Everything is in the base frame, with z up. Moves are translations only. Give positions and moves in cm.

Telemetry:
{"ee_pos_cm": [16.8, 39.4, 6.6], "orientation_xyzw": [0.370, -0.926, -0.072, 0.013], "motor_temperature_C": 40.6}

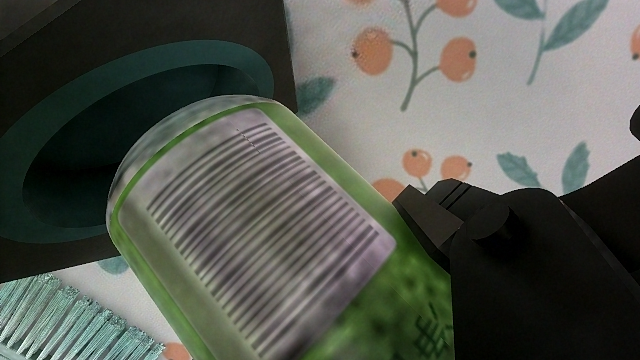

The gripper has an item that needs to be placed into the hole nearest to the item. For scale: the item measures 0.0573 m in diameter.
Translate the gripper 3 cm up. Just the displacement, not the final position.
[0.0, 0.0, 3.0]
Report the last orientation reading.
[0.370, -0.926, -0.072, 0.013]
